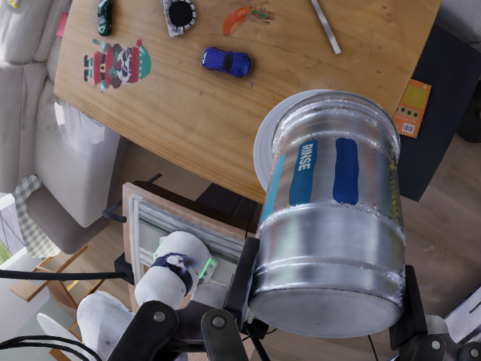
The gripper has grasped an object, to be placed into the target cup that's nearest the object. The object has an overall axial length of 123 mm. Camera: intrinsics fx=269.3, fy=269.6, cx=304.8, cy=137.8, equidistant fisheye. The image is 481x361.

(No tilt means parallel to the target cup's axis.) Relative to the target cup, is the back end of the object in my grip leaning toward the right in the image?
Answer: No

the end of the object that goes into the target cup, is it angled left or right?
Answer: right

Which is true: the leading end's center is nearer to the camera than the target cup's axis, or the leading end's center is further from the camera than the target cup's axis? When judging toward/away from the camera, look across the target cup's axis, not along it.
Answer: nearer

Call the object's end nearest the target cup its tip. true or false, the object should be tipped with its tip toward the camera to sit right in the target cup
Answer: false

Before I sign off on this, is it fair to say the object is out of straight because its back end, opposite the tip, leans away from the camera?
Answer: Yes
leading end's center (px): (335, 150)
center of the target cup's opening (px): (321, 160)
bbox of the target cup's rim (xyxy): [256, 93, 385, 217]
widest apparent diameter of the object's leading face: 128 px
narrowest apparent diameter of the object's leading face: 106 px
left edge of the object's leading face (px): (272, 151)
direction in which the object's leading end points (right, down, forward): [0.11, -0.54, 0.84]
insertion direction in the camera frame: [0.06, -0.24, 0.97]
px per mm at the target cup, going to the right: 1.2
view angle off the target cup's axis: 19°
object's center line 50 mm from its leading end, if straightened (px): (339, 176)
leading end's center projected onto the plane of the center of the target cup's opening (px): (334, 142)
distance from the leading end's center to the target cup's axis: 18.4 mm
